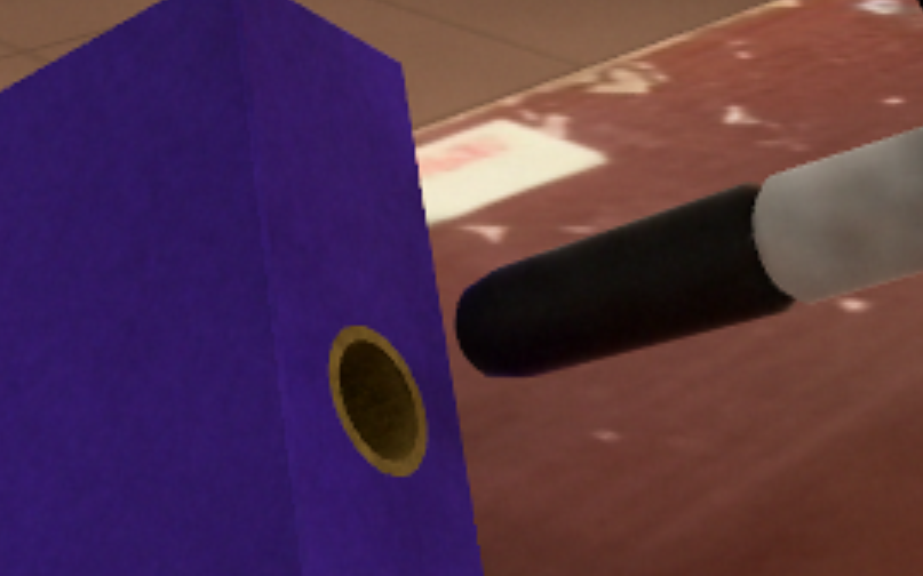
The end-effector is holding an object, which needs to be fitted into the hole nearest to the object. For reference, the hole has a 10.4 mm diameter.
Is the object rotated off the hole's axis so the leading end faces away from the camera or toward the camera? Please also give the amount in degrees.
away, 6°
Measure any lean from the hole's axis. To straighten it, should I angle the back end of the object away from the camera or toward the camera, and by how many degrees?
Away from the camera, 6 degrees
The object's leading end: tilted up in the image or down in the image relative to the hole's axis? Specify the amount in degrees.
up, 5°
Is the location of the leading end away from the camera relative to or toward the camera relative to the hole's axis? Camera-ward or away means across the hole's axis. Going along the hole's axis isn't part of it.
away
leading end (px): (476, 334)
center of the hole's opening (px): (379, 400)
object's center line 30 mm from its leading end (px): (802, 236)
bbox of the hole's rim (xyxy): [338, 340, 417, 461]
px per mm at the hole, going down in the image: 12.3
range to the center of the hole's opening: 17.1 cm
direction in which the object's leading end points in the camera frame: [-0.78, 0.27, 0.56]
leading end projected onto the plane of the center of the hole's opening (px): (386, 372)
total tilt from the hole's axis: 8°
